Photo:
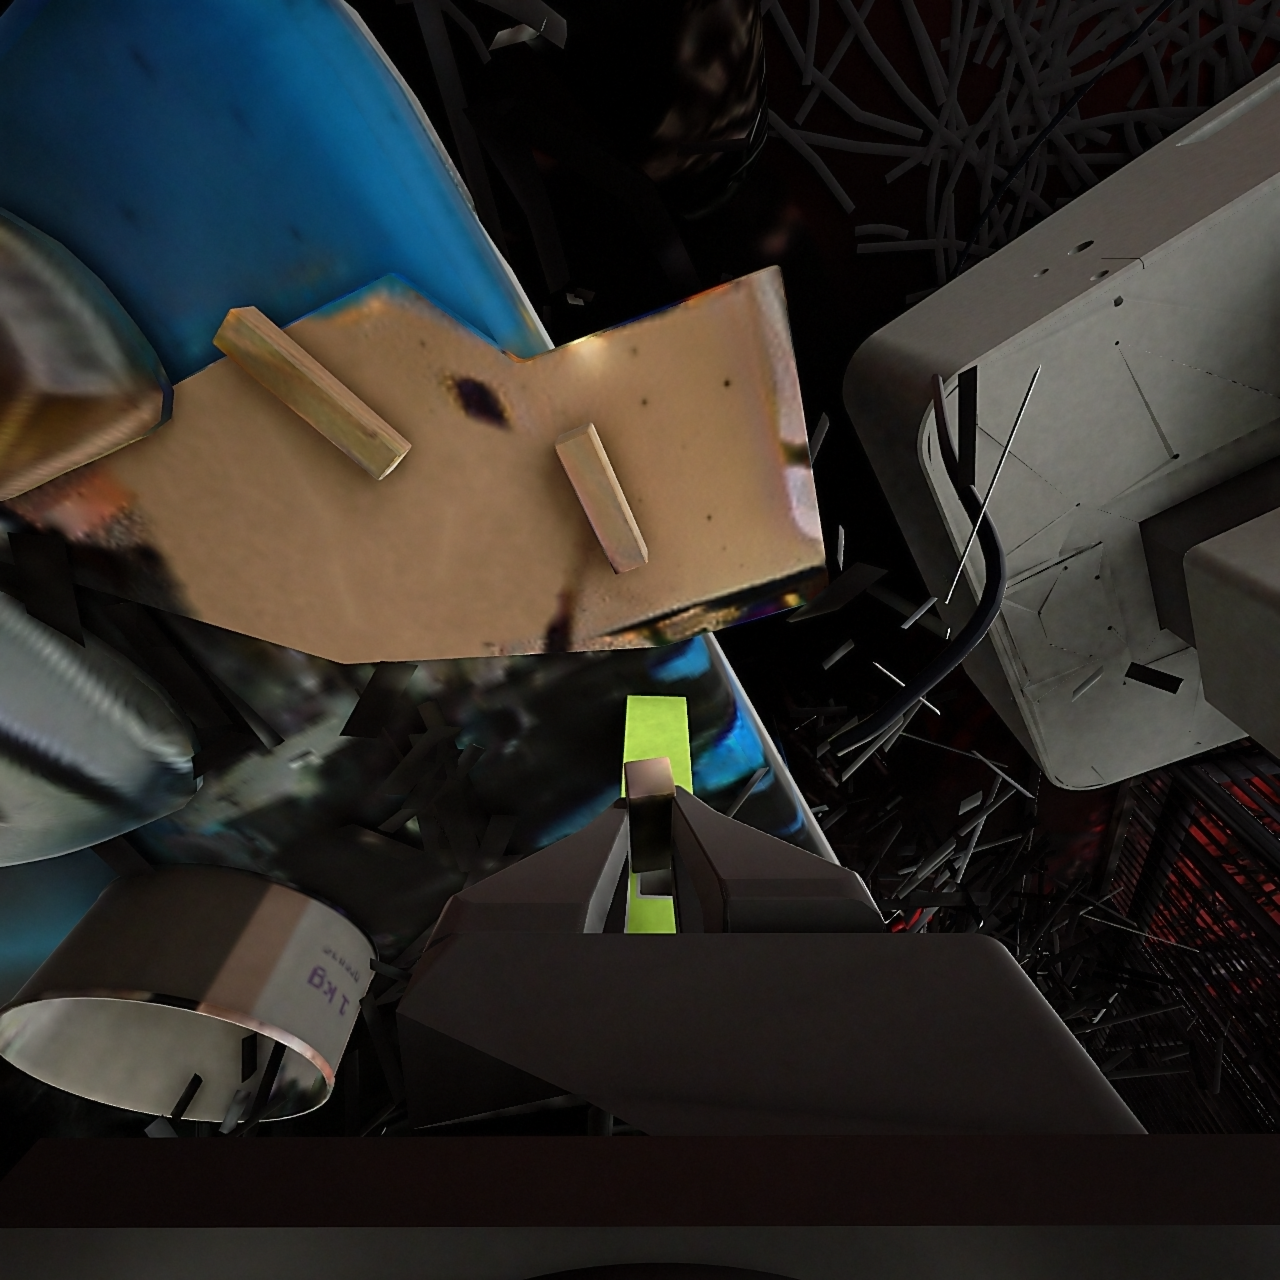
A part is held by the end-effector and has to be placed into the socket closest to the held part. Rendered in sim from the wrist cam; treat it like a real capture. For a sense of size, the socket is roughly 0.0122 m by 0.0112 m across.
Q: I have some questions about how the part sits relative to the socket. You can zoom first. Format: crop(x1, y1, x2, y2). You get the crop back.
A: crop(540, 710, 790, 960)
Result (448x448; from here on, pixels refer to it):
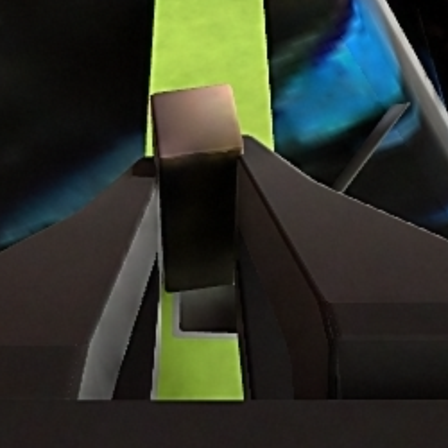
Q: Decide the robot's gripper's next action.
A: Tilt the part's rear end 10 deg farther from the camera, pivoting on its leading end. Twist it 9 deg clockwise, as seen from its rear end. Move the part 4.0 mm right and 4.3 mm closer to the camera. Then guide it straight in.
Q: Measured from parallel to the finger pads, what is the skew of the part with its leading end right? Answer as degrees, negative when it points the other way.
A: 0
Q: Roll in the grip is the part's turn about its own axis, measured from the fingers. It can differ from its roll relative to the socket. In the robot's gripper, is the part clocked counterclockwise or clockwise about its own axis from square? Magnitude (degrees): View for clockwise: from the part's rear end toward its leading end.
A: 8 deg counterclockwise
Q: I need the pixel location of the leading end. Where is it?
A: [195, 258]
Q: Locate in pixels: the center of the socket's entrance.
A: [219, 299]
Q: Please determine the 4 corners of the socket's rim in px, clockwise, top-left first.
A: [180, 266], [256, 268], [260, 334], [179, 331]
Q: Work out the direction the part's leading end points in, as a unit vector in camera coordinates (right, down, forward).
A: [0.01, 0.72, 0.70]
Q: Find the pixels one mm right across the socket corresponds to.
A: 6.4
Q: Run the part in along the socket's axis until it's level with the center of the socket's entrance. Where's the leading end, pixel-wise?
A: [195, 272]
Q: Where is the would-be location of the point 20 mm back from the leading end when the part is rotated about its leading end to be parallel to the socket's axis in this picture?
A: [199, 175]
